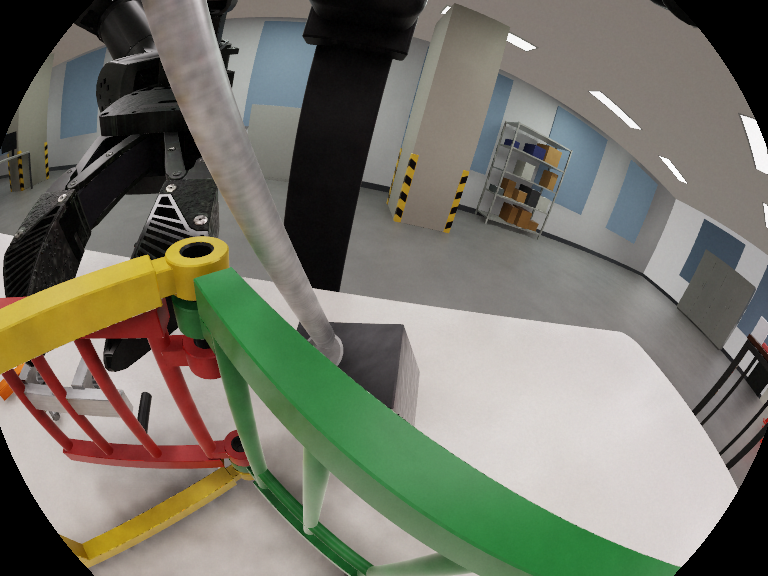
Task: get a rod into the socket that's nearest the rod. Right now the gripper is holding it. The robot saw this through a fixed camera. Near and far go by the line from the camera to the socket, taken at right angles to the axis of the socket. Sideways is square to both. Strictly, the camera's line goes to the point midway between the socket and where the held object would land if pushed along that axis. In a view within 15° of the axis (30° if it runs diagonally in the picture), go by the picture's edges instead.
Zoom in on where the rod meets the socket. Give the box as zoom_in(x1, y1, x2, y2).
zoom_in(260, 280, 380, 400)
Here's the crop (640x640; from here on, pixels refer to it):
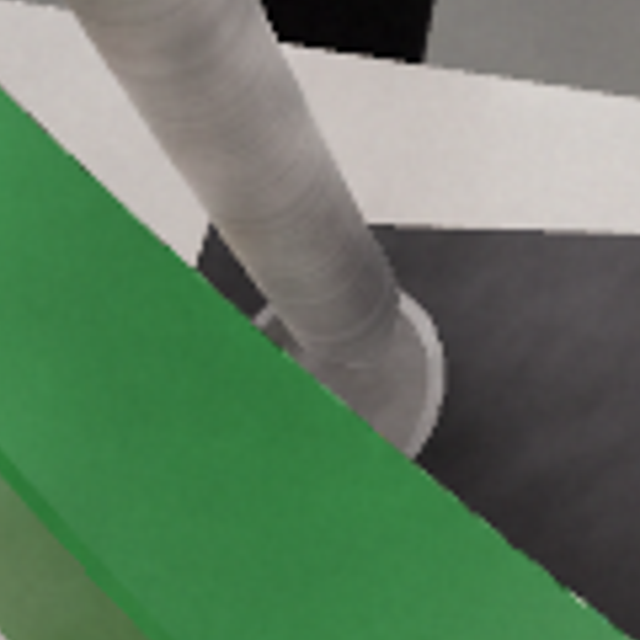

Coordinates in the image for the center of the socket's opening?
(326, 389)

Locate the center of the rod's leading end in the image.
(363, 338)

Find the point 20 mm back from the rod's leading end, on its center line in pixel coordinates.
(259, 165)

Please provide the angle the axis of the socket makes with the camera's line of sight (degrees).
33

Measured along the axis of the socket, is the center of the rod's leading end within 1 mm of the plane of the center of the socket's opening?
Yes

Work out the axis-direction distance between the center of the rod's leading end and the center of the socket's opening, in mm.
0.9

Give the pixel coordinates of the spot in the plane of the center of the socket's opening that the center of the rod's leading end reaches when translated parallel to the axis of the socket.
(370, 345)

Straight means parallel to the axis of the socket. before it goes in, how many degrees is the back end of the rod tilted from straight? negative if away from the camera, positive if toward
+9°

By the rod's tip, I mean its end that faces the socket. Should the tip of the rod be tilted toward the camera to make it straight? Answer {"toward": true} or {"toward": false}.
{"toward": true}

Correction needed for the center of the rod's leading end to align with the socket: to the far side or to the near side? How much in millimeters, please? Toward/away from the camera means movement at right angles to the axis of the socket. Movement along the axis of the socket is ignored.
0.0 mm

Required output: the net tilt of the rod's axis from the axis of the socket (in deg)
10
